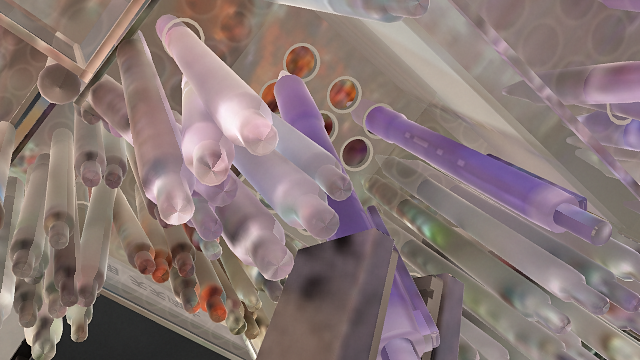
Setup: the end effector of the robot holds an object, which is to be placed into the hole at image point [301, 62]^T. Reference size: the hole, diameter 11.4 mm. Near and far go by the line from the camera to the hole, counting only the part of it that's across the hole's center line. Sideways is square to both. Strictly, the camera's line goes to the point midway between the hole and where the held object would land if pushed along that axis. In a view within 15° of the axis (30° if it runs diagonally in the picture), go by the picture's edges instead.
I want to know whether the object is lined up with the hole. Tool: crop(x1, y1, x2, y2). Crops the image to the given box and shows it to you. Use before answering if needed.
crop(210, 10, 340, 140)
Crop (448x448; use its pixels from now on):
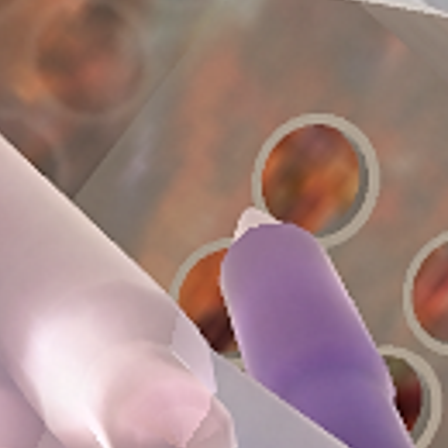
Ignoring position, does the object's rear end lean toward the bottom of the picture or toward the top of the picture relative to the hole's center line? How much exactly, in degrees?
down, 14°
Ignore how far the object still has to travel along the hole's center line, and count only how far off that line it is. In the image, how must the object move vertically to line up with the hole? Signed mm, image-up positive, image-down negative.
+5.8 mm
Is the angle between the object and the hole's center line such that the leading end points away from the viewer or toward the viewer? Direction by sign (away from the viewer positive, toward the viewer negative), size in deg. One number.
3
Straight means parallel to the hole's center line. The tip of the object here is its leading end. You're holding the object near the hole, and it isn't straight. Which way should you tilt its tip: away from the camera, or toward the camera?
toward
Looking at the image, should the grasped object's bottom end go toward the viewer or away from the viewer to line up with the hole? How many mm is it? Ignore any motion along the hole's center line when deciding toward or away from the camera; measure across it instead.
away, 6.3 mm
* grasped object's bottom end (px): [249, 214]
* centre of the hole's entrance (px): [316, 182]
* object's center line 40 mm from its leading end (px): [319, 382]
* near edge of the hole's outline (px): [268, 157]
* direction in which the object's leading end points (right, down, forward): [-0.19, -0.49, 0.85]
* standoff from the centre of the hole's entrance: 3.7 mm
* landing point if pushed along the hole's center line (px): [238, 208]
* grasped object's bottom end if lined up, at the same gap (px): [328, 187]
